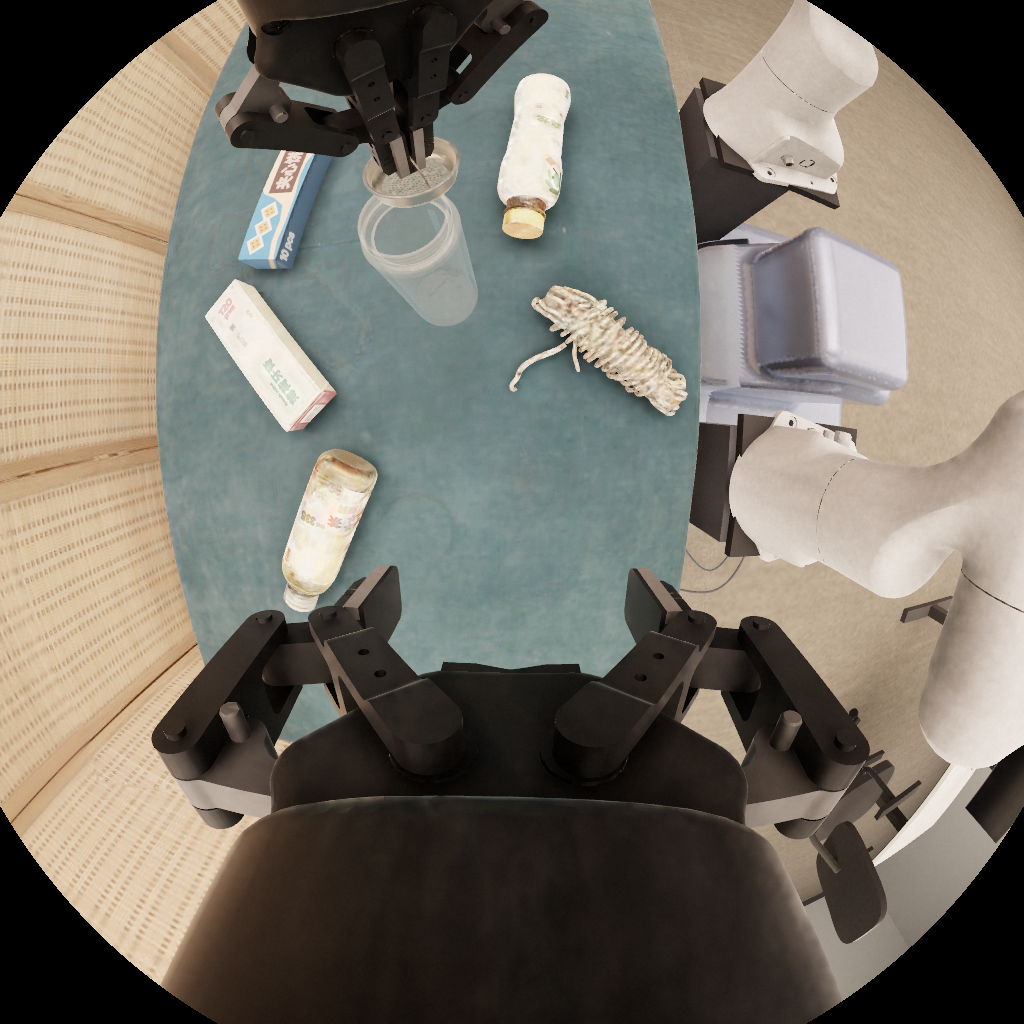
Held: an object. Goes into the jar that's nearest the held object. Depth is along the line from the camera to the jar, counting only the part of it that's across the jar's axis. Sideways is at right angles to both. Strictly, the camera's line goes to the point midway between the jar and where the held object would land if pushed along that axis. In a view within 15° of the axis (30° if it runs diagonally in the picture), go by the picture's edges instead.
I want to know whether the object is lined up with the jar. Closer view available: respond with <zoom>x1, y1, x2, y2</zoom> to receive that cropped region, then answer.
<zoom>300, 80, 510, 290</zoom>
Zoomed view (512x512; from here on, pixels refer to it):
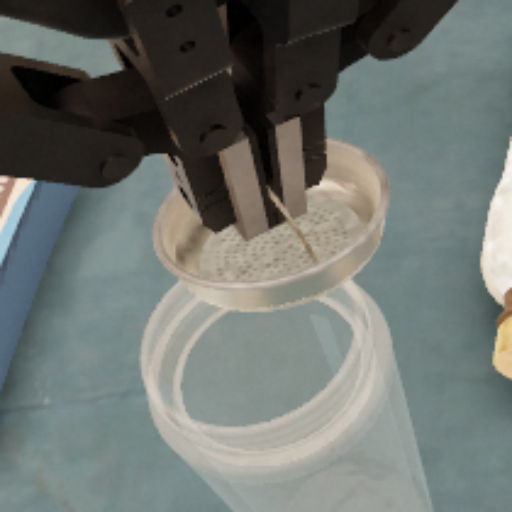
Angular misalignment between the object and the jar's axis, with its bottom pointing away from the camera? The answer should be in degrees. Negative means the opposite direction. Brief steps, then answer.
If it were straight, the object would be seen about 35° from end-on
It's seen about 45° from end-on
Its top leans 45 - 35 = 10° away from the camera, so its bottom points toward the camera
=> -10
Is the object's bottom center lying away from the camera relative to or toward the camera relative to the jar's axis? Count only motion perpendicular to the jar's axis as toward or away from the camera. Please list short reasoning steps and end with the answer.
Bottom at [281, 248], jar at [248, 333]
Gap along the axis ≈ 27.0 mm
Pushed straight in, it lands at [302, 300]
Its miss has a component of 8.1 px away from the camera
Scale that way ≈ 3.12 px/mm
Offset = 8.1 / 3.12 = 2.6 mm
=> away
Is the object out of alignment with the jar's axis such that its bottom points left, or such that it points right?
left
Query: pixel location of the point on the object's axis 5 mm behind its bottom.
[277, 234]
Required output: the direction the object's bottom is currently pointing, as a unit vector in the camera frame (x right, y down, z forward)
[-0.02, -0.05, 1.00]
